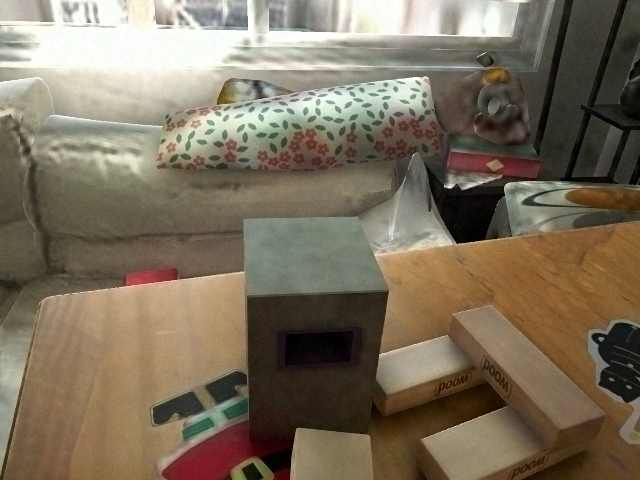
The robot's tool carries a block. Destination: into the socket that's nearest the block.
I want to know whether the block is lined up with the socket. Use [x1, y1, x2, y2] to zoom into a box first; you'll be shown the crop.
[220, 280, 420, 480]
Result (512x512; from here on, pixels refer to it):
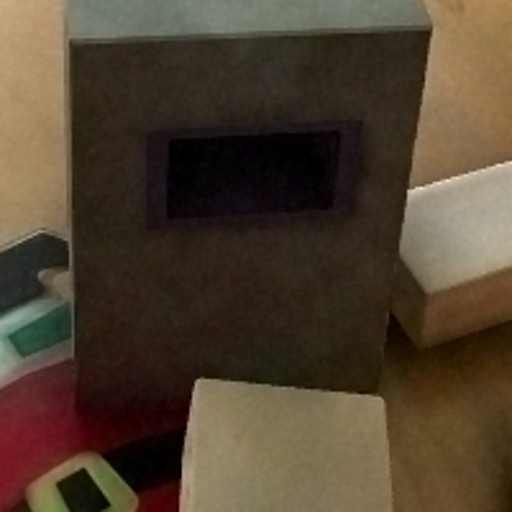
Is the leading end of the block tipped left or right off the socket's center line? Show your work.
Leading end at (282, 420)
10 mm back along its center line: (282, 489)
If it were straight, that would be at (295, 488)
The difference has a component of 12.6 px left
At about 8.05 px/mm, that's 12.6 / 8.05 = 1.6 mm
Its rear end leans asin(1.6 / 10) = 9° that way, so its leading end points right
Answer: right
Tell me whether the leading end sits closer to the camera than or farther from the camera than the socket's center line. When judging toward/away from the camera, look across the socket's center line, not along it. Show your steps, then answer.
Leading end at (282, 420), socket at (253, 175)
Gap along the axis ≈ 37.3 mm
Pushed straight in, it lands at (243, 218)
Its miss has a component of 39.6 px farther from the camera
Scale that way ≈ 4.82 px/mm
Offset = 39.6 / 4.82 = 8.2 mm
Answer: farther
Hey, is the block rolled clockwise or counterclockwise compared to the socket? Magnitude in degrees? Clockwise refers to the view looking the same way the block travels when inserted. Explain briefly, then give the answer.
Across its leading end, its midline runs from (189, 411) to (375, 430)
Matched to the socket, that would run from (188, 416) to (376, 425)
So it's rolled about 5° clockwise
Answer: clockwise, 5 degrees
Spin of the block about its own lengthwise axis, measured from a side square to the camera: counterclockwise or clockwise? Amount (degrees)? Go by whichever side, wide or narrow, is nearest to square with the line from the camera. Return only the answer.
clockwise, 9 degrees
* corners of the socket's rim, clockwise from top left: (168, 139), (341, 130), (332, 209), (166, 219)
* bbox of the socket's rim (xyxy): [166, 130, 341, 219]
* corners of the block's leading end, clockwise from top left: (195, 374), (385, 393), (365, 464), (183, 446)
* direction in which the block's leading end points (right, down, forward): [0.01, -0.52, 0.85]
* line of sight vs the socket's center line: 43 degrees
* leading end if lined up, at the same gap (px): (295, 375)
